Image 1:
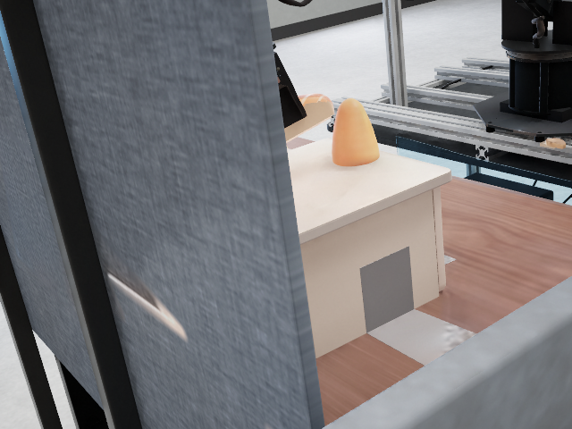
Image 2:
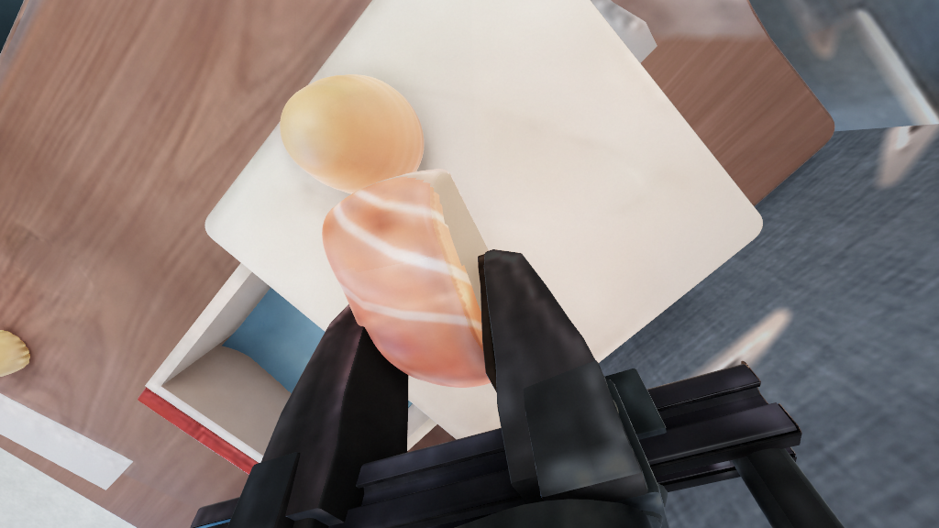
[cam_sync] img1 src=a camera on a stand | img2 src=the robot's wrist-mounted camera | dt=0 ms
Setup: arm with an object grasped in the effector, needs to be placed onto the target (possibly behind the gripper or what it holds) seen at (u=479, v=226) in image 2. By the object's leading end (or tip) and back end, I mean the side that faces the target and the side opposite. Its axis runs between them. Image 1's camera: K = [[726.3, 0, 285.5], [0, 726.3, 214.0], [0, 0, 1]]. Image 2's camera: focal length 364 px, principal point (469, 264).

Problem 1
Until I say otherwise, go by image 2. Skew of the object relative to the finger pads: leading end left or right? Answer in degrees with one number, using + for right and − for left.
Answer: 13

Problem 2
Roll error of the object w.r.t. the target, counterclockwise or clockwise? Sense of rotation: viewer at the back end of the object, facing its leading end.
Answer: clockwise

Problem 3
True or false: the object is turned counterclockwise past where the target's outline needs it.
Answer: False

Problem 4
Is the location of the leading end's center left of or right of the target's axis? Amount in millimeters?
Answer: left, 10.7 mm

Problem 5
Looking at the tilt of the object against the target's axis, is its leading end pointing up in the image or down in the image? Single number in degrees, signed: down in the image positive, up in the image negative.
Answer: -24

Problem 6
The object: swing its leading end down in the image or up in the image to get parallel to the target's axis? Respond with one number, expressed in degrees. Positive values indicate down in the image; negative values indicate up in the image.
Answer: 24

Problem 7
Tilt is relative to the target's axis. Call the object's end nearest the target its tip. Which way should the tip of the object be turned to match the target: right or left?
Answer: Left

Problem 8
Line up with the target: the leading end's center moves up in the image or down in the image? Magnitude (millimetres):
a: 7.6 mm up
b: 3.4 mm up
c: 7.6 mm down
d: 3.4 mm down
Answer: b

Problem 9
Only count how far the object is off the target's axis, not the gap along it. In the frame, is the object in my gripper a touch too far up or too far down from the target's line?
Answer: down
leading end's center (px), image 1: (303, 132)
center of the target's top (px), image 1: (310, 178)
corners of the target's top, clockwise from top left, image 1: (178, 186), (328, 136), (455, 169), (285, 238)
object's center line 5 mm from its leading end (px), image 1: (300, 126)
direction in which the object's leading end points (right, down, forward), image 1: [0.49, 0.87, 0.12]
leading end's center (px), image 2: (440, 259)
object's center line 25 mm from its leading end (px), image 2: (415, 330)
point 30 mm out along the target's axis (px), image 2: (479, 246)
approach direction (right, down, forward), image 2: [0.02, -0.28, 0.96]
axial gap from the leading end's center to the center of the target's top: 31.5 mm
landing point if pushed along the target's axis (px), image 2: (449, 235)
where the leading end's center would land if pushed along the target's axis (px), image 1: (308, 173)

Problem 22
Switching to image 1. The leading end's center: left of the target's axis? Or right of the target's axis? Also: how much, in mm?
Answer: left, 1.1 mm
